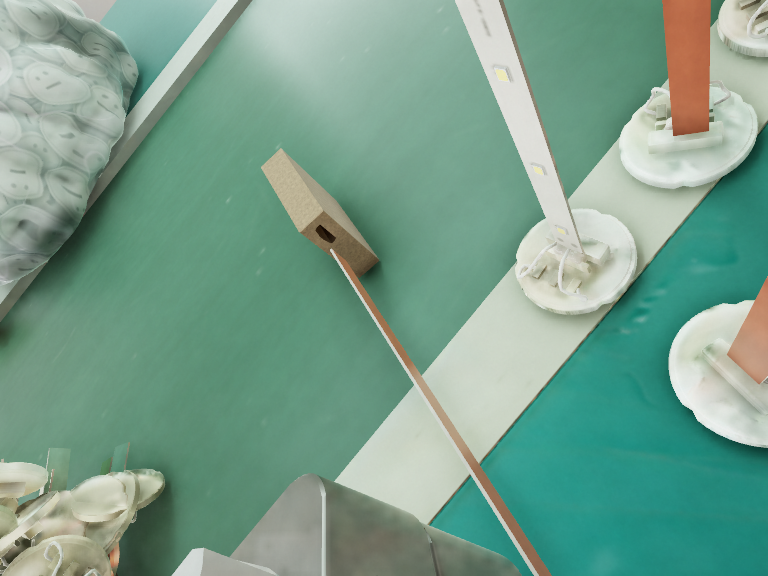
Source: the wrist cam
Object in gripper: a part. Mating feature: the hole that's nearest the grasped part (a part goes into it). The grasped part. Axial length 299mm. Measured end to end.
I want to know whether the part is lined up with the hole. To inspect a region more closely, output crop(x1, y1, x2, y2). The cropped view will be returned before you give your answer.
crop(270, 200, 400, 330)
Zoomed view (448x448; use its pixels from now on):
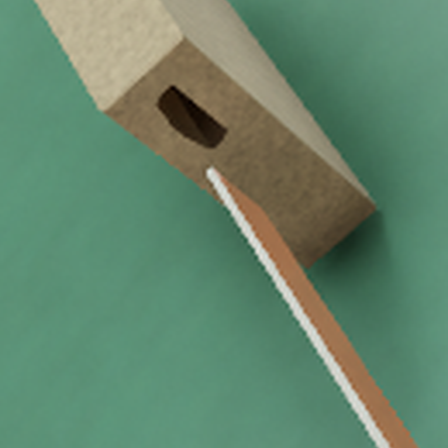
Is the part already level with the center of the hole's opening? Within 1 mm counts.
No
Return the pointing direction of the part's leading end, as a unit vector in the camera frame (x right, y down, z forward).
[-0.41, -0.62, 0.67]
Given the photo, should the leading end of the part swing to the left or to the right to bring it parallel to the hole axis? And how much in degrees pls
1.3° left
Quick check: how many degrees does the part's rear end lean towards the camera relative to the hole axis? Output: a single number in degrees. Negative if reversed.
4.7
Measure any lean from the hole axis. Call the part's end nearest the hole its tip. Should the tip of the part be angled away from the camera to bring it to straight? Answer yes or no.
no
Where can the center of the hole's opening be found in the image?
(190, 120)
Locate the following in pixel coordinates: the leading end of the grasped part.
(234, 190)
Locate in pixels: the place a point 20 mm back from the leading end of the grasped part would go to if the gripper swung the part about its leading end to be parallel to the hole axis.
(307, 303)
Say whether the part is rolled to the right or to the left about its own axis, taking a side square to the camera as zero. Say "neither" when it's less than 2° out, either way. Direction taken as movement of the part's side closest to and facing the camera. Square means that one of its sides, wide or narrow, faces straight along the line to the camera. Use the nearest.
Left
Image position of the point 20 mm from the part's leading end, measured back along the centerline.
(298, 297)
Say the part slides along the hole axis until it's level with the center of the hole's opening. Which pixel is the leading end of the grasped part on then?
(179, 105)
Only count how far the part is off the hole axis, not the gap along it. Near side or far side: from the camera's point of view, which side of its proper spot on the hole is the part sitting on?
Near side
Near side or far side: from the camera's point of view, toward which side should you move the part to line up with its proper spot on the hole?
Far side
